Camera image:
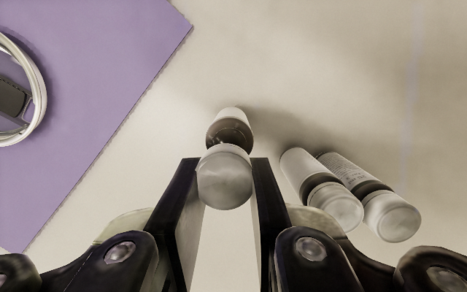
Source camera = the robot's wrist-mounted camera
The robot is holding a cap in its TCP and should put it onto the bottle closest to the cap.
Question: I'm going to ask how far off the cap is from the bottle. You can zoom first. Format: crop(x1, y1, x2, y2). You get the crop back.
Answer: crop(180, 120, 290, 230)
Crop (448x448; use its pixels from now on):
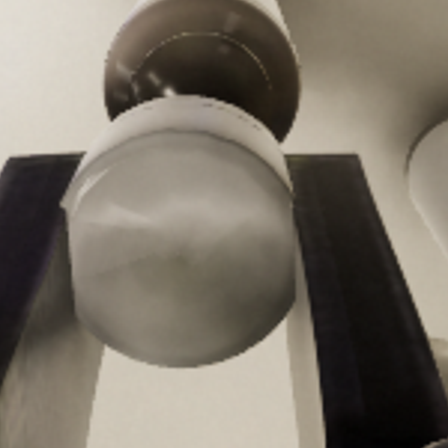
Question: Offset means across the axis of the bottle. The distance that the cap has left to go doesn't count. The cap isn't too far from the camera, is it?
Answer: Yes, it is.
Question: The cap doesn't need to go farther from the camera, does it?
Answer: No, it doesn't.
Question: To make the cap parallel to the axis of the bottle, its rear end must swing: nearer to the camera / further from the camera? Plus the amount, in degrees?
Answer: 3° further
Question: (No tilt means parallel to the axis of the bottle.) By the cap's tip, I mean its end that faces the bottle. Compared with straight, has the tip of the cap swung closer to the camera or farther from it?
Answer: farther
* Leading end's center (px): x=186, y=202
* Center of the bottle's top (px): x=199, y=111
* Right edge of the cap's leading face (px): x=296, y=213
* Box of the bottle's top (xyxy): [126, 39, 273, 180]
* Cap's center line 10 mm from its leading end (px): x=181, y=240
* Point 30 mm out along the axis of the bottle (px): x=188, y=222
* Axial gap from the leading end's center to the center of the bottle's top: 12 mm
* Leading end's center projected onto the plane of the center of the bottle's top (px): x=191, y=159
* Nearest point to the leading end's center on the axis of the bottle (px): x=196, y=147
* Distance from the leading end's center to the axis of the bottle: 6 mm
